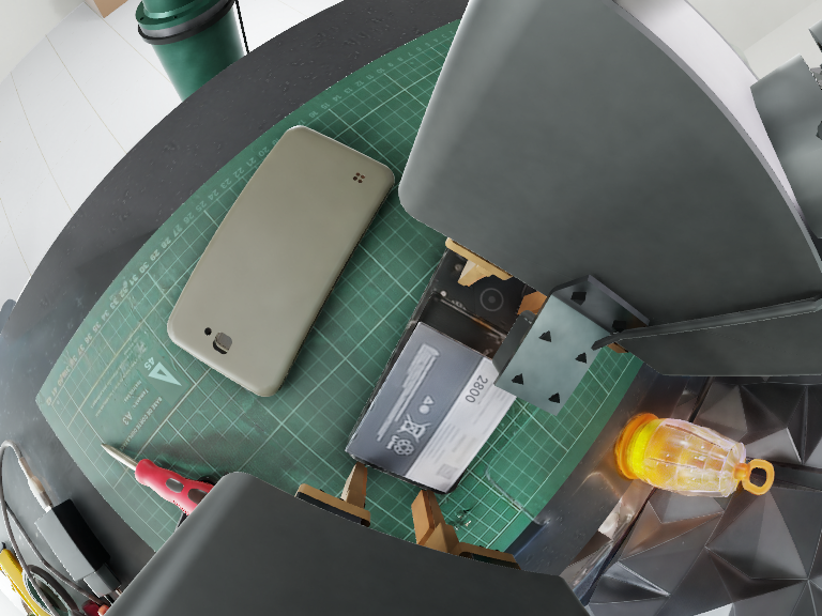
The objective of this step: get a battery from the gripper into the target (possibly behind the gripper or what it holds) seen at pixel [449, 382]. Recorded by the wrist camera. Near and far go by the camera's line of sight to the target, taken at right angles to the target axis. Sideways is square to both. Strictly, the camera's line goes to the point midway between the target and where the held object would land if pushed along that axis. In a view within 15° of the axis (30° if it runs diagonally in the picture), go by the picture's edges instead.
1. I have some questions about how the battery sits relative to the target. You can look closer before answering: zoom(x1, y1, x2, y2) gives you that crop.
zoom(190, 186, 620, 616)
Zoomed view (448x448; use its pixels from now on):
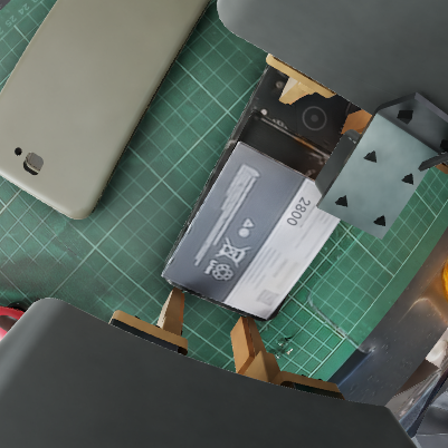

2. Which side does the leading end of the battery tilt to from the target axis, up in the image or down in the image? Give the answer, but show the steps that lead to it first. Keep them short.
Leading end at (254, 239)
10 mm back along its center line: (255, 250)
If it were straight, that would be at (260, 243)
The difference has a component of 7.6 px down in the image
At about 2.25 px/mm, that's 7.6 / 2.25 = 3.4 mm
Its tail end leans asin(3.4 / 10) = 20° that way, so its leading end points up in the image
Answer: Up

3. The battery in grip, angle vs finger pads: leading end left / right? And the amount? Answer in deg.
Can't tell exactly from this view: somewhere between 23° left and 11° right. I'd look again from closer, or from another side.

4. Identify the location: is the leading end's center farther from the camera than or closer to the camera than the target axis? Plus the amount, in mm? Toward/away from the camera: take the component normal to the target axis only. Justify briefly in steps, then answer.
Leading end at (254, 239), target at (270, 204)
Gap along the axis ≈ 18.1 mm
Pushed straight in, it lands at (245, 233)
Its miss has a component of 9.4 px closer to the camera
Scale that way ≈ 1.85 px/mm
Offset = 9.4 / 1.85 = 5.1 mm
Answer: Closer, 5.1 mm

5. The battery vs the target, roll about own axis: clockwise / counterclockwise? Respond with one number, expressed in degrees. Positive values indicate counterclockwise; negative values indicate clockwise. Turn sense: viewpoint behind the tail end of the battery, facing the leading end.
0

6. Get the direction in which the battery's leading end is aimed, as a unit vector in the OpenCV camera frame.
[0.00, -0.18, 0.98]
